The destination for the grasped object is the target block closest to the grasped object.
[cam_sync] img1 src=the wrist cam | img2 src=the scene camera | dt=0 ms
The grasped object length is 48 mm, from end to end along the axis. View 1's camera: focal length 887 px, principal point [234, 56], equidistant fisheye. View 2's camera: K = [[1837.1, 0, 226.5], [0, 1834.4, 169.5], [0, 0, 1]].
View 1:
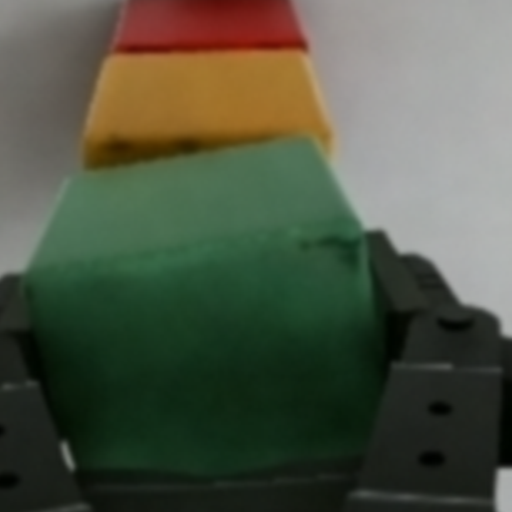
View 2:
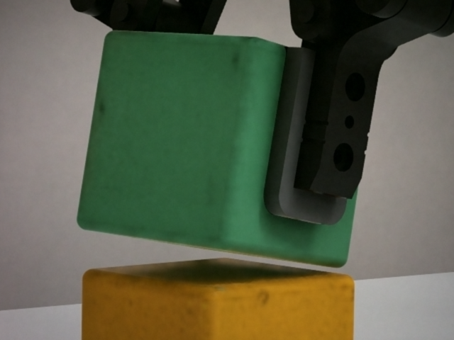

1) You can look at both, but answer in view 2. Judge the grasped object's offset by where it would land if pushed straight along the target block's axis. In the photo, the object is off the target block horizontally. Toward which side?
The left side
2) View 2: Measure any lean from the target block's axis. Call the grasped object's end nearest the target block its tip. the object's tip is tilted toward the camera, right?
yes
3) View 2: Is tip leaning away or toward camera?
toward
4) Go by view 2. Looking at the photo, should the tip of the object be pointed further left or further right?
It should be pointed further right.
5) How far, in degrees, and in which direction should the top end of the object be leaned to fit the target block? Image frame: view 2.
8° to the left
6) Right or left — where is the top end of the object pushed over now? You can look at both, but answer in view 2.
It is pushed over to the right.
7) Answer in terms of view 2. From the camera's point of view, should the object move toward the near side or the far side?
Toward the far side.
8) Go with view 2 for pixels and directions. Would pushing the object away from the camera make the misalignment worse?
No
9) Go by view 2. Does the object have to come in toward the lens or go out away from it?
out
